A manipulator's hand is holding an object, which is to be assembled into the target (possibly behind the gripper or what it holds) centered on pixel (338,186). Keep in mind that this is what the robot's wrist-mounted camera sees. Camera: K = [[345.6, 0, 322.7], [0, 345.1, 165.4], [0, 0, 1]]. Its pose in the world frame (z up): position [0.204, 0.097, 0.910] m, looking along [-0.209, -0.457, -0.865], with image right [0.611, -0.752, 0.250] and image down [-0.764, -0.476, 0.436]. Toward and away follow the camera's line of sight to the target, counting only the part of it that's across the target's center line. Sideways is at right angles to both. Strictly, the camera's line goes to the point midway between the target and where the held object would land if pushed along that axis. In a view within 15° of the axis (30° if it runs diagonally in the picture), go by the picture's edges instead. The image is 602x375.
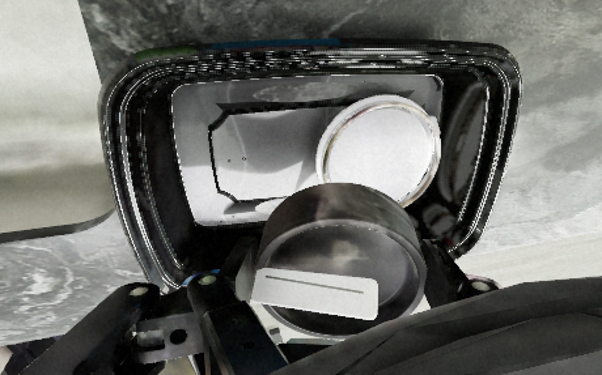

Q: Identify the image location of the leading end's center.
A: (338, 245)

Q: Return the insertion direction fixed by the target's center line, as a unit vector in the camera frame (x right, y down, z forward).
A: [-0.25, -0.44, 0.86]

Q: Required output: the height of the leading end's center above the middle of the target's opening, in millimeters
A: 31.6 mm

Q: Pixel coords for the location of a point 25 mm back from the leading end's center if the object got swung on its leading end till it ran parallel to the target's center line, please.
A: (355, 281)

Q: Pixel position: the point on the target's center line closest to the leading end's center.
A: (357, 218)

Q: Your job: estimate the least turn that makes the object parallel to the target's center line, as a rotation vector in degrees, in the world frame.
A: [10, 12, 0]

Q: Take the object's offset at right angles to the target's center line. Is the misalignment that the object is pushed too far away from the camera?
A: Yes

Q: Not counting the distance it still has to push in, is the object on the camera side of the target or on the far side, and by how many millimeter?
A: On the far side, 9.7 mm.

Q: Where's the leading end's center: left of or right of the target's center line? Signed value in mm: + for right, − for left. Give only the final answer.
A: -14.2

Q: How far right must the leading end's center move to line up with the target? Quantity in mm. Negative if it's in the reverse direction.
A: +14.2

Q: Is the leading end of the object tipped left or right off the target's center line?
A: right

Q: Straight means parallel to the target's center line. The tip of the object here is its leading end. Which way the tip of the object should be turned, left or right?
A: It should be turned to the left.

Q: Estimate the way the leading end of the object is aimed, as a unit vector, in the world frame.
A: [0.21, -0.17, -0.96]

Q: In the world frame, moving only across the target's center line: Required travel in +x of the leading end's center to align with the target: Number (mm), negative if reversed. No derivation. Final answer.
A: +17.1

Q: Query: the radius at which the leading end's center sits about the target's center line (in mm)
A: 17.2 mm
